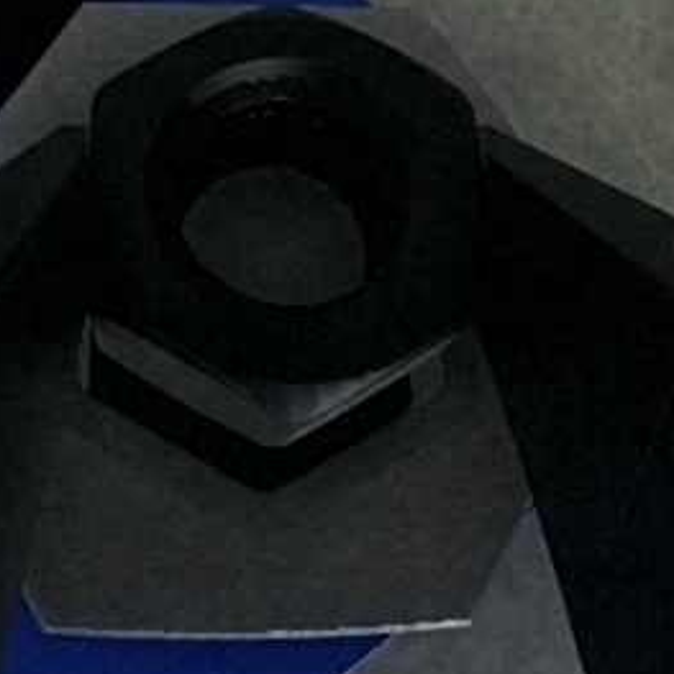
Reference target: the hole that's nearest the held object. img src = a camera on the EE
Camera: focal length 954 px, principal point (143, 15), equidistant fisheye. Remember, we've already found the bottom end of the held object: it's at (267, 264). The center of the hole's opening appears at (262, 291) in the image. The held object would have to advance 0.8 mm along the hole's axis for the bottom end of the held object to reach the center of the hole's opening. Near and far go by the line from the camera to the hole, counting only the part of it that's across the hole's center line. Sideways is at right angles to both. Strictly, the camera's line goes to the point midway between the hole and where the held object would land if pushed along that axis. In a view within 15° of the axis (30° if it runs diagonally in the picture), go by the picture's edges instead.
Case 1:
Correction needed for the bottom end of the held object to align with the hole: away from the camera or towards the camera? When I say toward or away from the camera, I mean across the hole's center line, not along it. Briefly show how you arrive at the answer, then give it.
Bottom at (267, 264), hole at (262, 291)
Gap along the axis ≈ 0.8 mm
Pushed straight in, it lands at (267, 266)
Its miss has a component of 25.4 px away from the camera
Scale that way ≈ 7.54 px/mm
Offset = 25.4 / 7.54 = 3.4 mm
Final answer: towards

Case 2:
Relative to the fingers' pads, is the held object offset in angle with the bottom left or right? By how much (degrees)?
0°

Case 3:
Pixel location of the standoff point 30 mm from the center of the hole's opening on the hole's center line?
(292, 204)

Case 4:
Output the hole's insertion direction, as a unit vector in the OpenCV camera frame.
[0.02, 0.54, 0.84]
